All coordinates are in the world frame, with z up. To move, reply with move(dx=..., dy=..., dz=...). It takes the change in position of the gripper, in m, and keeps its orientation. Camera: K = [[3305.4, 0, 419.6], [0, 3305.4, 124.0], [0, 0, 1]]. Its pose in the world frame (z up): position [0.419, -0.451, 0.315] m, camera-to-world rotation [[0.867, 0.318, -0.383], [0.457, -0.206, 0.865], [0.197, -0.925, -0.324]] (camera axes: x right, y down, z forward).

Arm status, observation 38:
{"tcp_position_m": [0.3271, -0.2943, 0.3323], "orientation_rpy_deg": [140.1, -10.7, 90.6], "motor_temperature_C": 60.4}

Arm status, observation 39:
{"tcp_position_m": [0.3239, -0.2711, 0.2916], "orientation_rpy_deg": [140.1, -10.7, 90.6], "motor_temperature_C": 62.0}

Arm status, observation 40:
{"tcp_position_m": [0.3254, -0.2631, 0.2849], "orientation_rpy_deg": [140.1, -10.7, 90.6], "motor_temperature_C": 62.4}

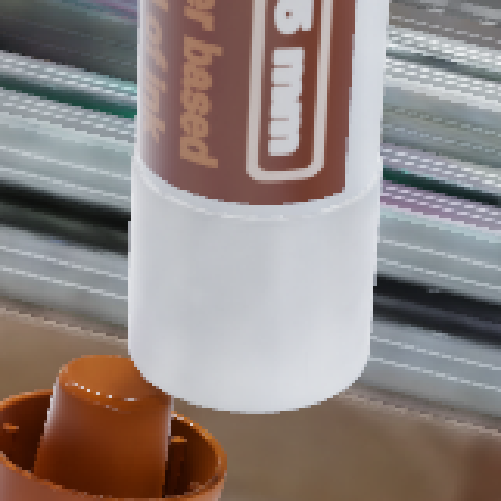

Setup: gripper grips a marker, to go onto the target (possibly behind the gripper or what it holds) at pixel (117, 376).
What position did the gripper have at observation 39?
[0.3239, -0.2711, 0.2916]
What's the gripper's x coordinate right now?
0.3254 m
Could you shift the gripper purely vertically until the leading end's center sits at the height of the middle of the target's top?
move(dx=0.0000, dy=0.0000, dz=-0.0044)
